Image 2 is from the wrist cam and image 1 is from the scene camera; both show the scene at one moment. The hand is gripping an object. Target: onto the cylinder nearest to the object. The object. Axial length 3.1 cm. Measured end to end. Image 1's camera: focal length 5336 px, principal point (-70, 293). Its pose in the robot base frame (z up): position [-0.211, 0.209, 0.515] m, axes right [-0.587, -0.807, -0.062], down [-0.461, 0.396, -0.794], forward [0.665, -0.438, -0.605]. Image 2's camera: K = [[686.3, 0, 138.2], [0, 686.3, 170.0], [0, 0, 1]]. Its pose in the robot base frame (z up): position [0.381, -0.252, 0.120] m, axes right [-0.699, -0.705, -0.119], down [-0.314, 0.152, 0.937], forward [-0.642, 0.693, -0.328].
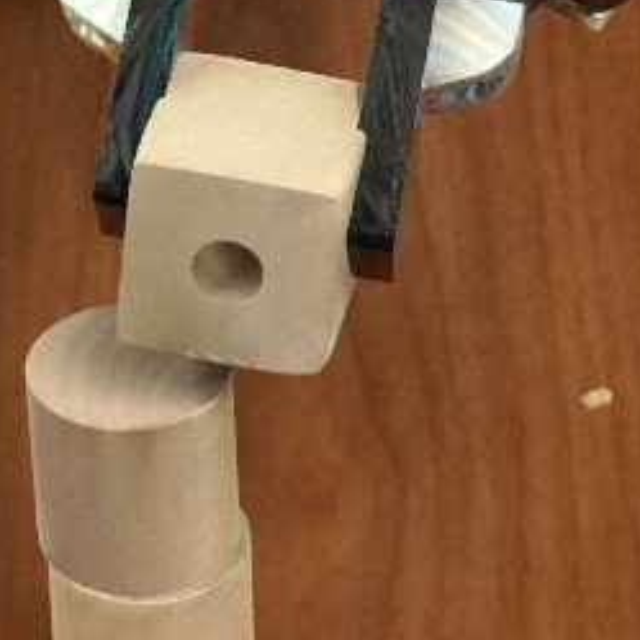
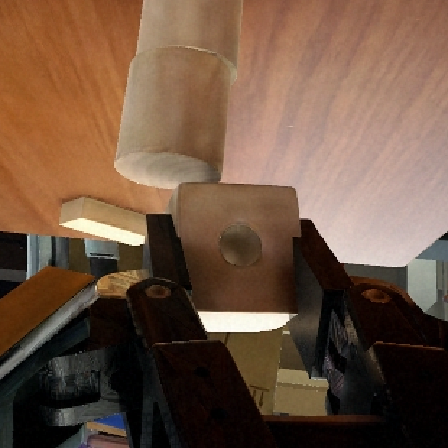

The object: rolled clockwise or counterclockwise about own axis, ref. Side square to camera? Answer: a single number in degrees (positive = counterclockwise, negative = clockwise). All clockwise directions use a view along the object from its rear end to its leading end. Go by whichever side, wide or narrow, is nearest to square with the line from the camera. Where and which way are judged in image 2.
-13

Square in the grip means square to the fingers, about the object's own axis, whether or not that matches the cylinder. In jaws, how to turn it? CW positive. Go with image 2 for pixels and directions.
-3°

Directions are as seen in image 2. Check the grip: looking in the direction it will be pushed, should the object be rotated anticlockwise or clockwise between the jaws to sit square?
It should be rotated anticlockwise between the jaws.

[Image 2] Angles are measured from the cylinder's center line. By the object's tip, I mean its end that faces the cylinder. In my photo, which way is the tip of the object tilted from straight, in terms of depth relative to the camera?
Away from the camera

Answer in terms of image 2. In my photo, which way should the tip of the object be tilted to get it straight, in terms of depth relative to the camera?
Toward the camera

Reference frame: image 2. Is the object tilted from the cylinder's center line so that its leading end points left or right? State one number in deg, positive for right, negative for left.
-6

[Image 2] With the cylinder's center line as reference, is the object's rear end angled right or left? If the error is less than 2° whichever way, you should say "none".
right

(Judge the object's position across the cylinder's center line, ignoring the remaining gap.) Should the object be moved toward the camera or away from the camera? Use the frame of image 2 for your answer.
away from the camera
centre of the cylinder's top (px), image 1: (128, 364)
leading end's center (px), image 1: (239, 305)
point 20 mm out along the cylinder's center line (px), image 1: (122, 249)
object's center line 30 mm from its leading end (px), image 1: (257, 125)
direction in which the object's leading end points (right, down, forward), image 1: [-0.05, 0.81, 0.59]
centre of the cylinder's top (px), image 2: (167, 172)
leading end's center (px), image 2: (224, 202)
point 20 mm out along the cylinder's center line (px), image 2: (159, 246)
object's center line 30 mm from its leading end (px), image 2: (228, 321)
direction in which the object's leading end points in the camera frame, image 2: [0.01, -0.93, 0.37]
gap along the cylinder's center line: 7.7 mm
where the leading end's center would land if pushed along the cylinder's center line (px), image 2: (226, 173)
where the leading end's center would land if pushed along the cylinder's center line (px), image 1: (240, 350)

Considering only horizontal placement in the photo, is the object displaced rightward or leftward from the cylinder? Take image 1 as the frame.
It's displaced rightward.

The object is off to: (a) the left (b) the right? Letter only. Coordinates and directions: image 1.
b

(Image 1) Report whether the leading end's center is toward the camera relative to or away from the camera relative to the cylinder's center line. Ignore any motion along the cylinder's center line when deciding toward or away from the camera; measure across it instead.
away

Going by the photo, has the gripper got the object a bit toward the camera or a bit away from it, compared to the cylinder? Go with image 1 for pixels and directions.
A bit away from the camera, 2.3 mm.
